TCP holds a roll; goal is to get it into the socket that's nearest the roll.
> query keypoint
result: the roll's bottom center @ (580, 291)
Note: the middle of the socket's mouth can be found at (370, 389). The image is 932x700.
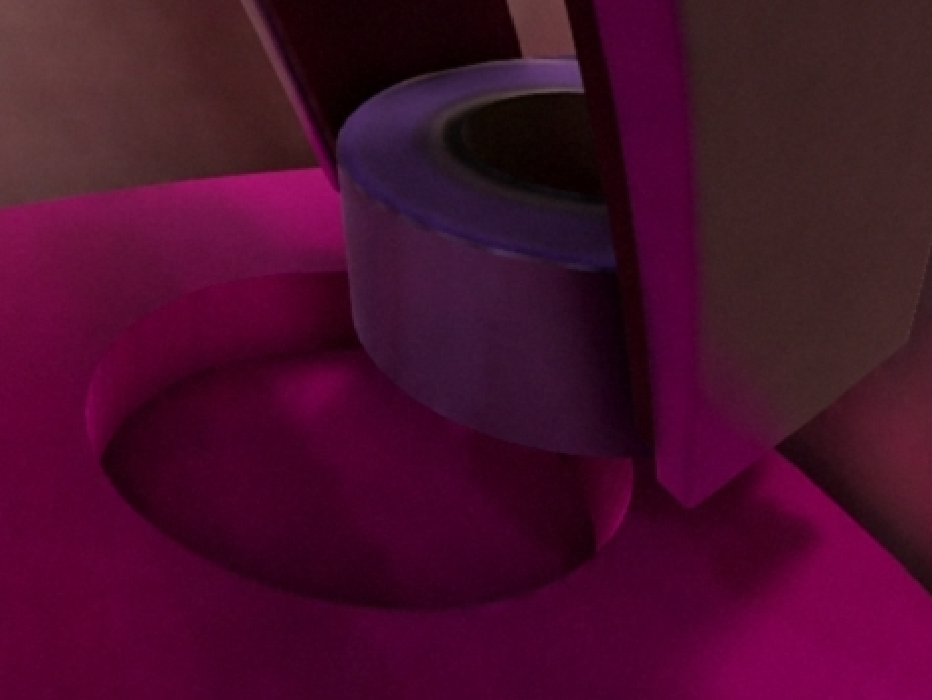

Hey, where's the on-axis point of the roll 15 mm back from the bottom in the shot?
(592, 150)
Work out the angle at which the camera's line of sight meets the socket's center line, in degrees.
57 degrees
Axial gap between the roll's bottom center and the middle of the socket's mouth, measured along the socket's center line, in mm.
8 mm
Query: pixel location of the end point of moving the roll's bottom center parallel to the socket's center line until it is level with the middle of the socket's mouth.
(561, 356)
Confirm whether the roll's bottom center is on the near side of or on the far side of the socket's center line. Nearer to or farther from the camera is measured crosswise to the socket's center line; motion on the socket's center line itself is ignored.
Far side
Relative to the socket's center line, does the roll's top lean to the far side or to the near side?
Near side
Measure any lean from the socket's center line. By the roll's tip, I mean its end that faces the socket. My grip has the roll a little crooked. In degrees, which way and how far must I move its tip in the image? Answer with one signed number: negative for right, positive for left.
10°
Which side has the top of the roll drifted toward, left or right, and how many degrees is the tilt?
Left, 10°
